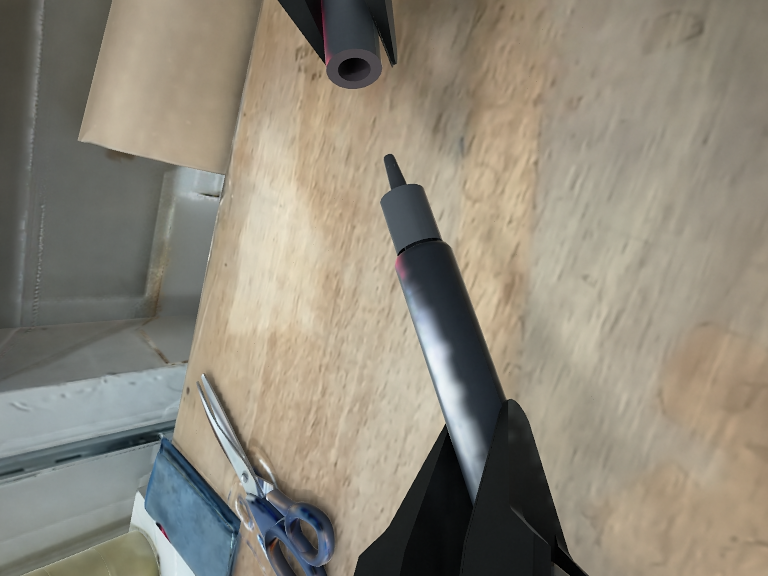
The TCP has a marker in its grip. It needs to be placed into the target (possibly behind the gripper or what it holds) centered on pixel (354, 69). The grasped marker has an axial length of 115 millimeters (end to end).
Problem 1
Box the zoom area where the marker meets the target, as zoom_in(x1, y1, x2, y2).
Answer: zoom_in(240, 40, 530, 330)
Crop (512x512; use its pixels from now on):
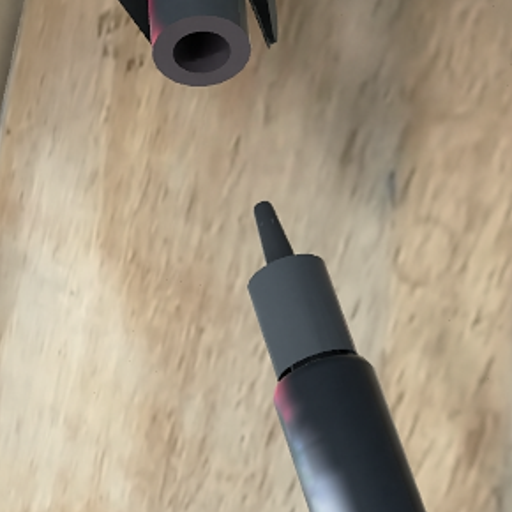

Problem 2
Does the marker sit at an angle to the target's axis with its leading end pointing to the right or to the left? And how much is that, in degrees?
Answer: Left, 11 degrees

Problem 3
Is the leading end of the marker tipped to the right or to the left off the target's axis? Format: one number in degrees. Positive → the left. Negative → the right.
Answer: 11

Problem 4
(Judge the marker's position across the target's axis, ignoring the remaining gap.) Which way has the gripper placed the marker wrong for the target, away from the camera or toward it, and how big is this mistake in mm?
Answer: Away from the camera, 1.7 mm.

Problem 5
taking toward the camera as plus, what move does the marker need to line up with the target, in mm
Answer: +1.7 mm

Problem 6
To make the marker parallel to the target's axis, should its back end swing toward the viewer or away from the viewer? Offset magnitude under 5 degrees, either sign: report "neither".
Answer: neither

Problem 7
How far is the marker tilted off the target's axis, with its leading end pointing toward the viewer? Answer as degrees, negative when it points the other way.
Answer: -1

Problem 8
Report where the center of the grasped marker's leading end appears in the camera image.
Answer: (261, 205)

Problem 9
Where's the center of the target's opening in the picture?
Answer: (201, 52)

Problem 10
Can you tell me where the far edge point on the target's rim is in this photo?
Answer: (204, 73)

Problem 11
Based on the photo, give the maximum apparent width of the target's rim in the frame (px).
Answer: 58 px

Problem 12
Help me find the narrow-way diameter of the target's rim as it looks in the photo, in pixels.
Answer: 41 px

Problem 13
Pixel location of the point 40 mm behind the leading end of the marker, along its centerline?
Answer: (346, 453)

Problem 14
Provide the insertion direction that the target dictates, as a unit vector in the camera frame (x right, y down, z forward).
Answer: [-0.09, -0.95, 0.29]

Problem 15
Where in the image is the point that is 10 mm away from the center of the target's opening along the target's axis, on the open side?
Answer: (206, 107)

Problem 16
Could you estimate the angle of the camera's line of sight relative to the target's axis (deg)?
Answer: 49 degrees

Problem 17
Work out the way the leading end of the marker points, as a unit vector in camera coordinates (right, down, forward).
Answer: [-0.28, -0.91, 0.31]

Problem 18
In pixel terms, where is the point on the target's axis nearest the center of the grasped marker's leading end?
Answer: (215, 204)

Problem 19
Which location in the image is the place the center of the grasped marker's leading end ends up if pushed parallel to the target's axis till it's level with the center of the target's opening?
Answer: (245, 56)

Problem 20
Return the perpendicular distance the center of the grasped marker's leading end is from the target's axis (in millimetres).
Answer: 6.9 mm
